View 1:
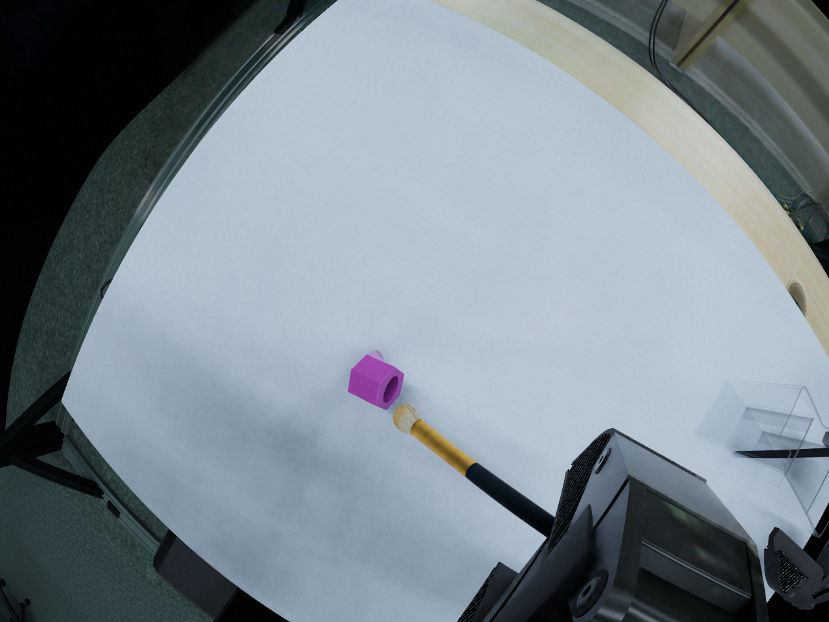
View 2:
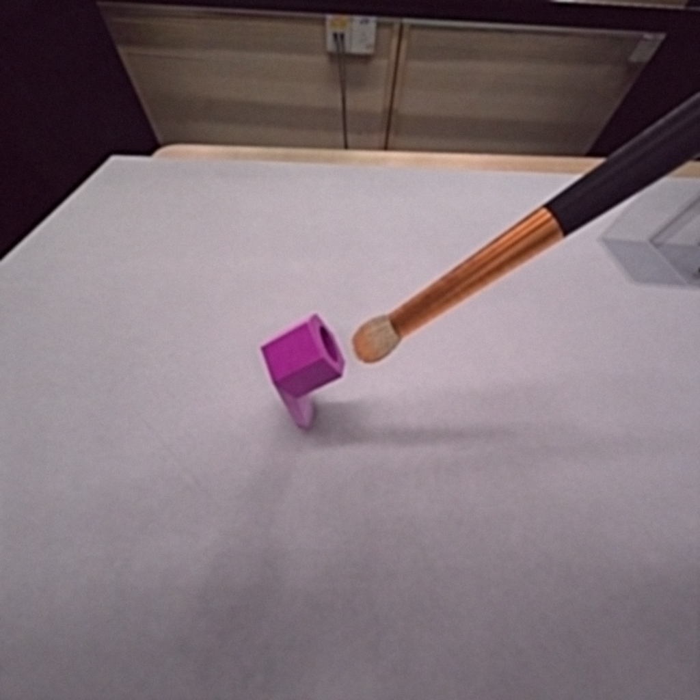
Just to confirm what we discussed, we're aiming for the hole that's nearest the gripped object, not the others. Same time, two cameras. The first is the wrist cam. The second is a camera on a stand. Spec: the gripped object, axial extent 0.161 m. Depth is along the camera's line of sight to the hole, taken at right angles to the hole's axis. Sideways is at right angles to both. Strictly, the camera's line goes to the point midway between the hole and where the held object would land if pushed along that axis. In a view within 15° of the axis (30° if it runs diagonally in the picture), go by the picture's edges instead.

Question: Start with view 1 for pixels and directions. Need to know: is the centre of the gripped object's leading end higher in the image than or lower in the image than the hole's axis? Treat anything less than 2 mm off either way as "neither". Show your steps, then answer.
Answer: Leading end at (397, 410), hole at (390, 389)
Gap along the axis ≈ 7.9 mm
Pushed straight in, it lands at (384, 404)
Its miss has a component of 16.3 px toward the bottom of the picture
Scale that way ≈ 2.04 px/mm
Offset = 16.3 / 2.04 = 8.0 mm
Final answer: lower
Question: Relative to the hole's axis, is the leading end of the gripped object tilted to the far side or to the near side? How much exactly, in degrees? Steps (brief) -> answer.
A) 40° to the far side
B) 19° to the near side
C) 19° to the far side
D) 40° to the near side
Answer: If it were straight, the gripped object would be seen about 65° from end-on
It's seen about 46° from end-on
Its tail end leans 65 - 46 = 19° to the near side, so its leading end points to the far side
Final answer: C
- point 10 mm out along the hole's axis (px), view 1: (408, 397)
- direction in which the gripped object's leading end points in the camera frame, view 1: [-0.59, -0.26, 0.76]
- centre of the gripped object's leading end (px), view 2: (355, 351)
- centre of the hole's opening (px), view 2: (328, 343)
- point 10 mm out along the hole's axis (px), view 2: (355, 330)
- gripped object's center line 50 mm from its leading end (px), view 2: (539, 229)
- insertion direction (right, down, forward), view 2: [-0.87, 0.44, 0.21]
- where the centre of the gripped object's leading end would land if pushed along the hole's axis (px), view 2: (333, 362)
